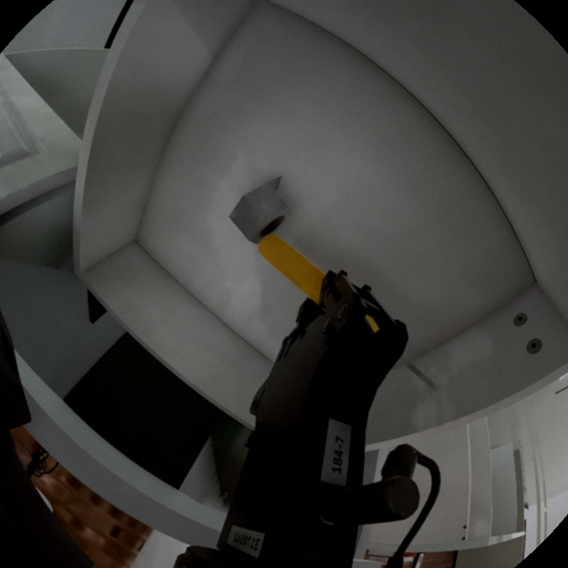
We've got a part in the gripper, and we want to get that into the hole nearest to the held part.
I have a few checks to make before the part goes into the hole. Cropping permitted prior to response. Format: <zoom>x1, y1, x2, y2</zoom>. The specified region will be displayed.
<zoom>230, 170, 370, 310</zoom>
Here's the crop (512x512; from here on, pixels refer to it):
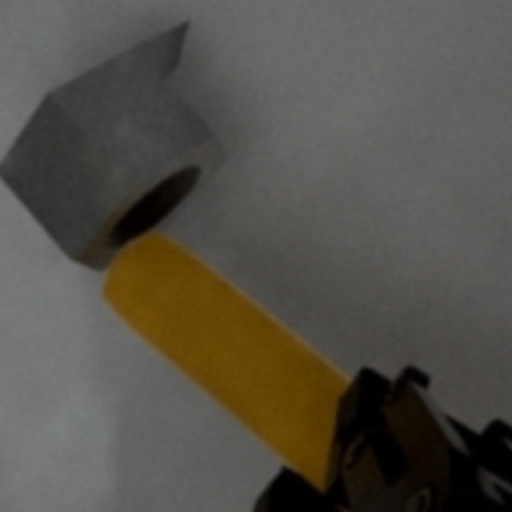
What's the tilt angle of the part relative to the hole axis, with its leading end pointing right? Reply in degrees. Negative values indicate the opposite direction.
-10
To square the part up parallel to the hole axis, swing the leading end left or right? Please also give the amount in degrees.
right, 10°
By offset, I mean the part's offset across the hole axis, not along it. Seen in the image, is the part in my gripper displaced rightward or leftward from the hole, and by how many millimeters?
Leftward, 10.6 mm
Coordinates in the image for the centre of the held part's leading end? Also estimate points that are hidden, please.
(123, 259)
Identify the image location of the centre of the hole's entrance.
(154, 207)
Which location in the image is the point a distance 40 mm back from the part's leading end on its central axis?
(290, 397)
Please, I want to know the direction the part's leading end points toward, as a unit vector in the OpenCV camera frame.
[-0.76, -0.64, 0.11]
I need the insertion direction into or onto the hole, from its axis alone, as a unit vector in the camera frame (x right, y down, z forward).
[-0.64, -0.76, 0.05]
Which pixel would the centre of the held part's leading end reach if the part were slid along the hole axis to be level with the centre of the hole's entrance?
(111, 245)
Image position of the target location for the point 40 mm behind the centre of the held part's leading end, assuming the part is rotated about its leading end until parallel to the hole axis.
(264, 424)
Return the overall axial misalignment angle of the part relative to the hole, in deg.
10°
